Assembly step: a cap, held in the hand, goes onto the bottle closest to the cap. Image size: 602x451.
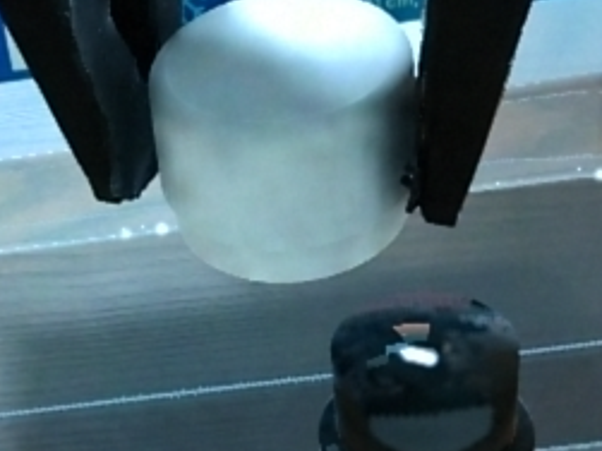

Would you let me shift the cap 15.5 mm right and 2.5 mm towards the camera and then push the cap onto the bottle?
No. Swing the cap's top 8.4° away from the camera, pivoting on its bottom. Then make that move, and push it straight on.
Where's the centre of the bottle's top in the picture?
x=423, y=345
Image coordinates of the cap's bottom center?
x=291, y=201
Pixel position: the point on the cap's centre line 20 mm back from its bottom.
x=277, y=63
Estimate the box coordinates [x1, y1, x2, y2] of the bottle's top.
[330, 290, 521, 408]
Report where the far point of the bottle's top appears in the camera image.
x=416, y=290
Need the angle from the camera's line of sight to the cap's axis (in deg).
49.6°
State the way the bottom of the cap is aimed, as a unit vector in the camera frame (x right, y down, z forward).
[0.17, 0.69, 0.70]
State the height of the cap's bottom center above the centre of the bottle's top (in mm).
22.0 mm
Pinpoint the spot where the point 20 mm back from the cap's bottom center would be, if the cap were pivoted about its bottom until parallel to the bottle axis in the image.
x=276, y=51
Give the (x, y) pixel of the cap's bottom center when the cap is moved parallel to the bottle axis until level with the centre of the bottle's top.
x=304, y=339
